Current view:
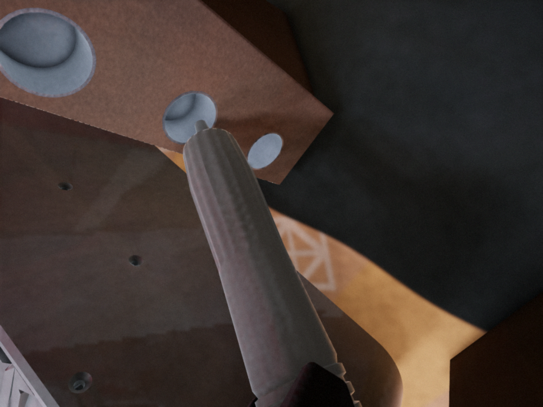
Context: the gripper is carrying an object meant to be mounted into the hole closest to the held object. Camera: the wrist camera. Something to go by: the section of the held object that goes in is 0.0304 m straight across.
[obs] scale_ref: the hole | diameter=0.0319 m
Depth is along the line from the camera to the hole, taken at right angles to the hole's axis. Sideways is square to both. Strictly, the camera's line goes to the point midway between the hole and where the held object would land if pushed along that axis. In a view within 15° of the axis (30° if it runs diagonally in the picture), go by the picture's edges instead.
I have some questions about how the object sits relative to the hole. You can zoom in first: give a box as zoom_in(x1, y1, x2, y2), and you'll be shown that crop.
zoom_in(120, 40, 390, 310)
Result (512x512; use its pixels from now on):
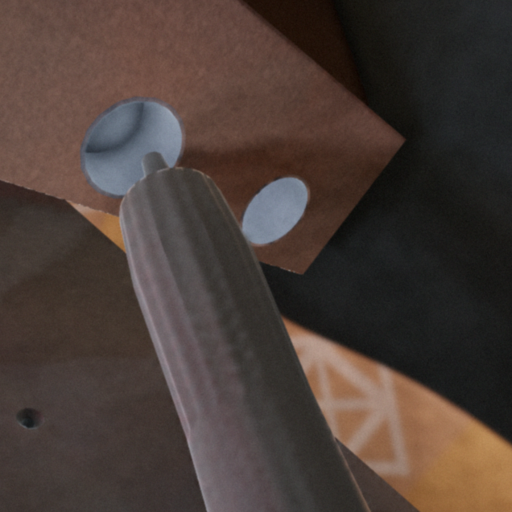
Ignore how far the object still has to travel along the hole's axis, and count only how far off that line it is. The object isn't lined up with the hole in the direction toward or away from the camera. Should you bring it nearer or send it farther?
Nearer
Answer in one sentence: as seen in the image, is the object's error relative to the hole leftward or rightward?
Its error is rightward.
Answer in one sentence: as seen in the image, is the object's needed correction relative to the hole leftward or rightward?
Its needed correction is leftward.
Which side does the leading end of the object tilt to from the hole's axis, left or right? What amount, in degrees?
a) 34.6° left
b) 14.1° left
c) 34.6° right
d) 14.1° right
d
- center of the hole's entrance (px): [135, 150]
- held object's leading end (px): [153, 161]
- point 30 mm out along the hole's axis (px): [183, 204]
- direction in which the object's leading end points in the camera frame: [-0.36, -0.77, 0.53]
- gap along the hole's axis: 5 mm
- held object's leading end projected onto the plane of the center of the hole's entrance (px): [145, 152]
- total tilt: 14.4°
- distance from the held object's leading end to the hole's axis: 4 mm
